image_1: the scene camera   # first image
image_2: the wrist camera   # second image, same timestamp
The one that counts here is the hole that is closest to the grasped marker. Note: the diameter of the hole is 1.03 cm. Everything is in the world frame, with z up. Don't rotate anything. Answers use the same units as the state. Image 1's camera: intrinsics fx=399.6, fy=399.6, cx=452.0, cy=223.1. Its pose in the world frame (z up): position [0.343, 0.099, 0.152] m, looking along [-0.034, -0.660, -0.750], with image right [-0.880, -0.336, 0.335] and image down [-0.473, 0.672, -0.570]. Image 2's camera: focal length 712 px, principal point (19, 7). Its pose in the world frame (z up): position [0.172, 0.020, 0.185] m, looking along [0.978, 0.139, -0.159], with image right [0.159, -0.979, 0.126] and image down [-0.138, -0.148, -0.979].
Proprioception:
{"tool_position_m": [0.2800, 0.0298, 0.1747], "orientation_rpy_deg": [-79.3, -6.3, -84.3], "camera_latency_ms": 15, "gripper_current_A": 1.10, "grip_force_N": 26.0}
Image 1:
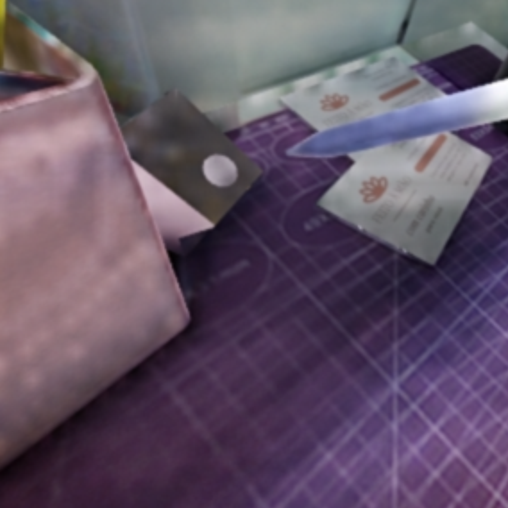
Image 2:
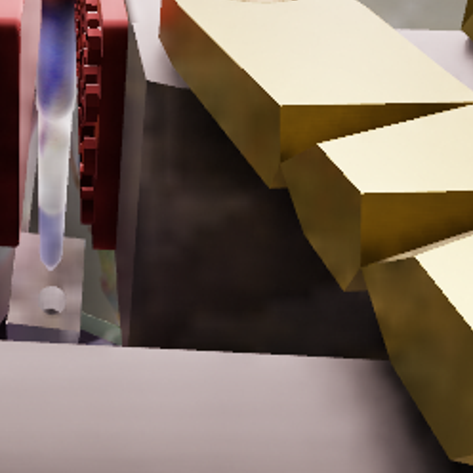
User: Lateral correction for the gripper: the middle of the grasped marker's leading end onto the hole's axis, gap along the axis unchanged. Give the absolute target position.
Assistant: [0.2825, 0.0287, 0.1767]
